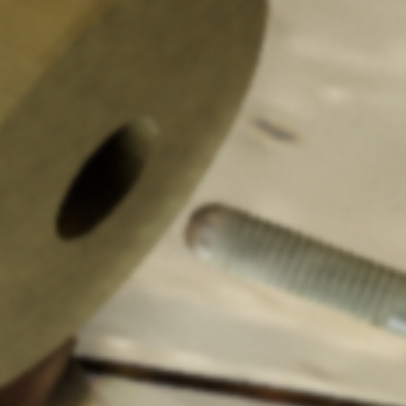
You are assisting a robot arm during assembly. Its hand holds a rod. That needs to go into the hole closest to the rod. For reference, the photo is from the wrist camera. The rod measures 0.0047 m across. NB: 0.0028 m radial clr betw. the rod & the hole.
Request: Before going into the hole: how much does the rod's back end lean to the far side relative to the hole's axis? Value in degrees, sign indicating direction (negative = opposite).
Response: 7.8

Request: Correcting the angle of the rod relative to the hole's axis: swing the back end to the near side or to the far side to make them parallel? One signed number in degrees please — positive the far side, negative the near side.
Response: -7.8

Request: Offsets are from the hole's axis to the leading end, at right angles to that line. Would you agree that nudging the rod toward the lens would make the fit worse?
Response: No

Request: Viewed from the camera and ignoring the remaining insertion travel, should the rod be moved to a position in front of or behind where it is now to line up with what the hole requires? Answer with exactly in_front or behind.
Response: in_front

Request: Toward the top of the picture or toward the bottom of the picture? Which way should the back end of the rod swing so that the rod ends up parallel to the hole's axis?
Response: down

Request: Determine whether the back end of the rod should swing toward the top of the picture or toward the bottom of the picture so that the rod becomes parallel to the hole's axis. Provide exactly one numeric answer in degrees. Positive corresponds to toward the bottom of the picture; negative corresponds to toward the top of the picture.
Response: 12.4

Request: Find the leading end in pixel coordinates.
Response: (189, 223)

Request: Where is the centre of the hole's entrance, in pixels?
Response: (107, 178)

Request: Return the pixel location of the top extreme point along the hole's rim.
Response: (151, 119)

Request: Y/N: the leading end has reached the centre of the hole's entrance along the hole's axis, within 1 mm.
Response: no

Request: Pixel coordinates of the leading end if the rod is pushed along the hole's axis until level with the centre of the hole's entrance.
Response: (127, 183)
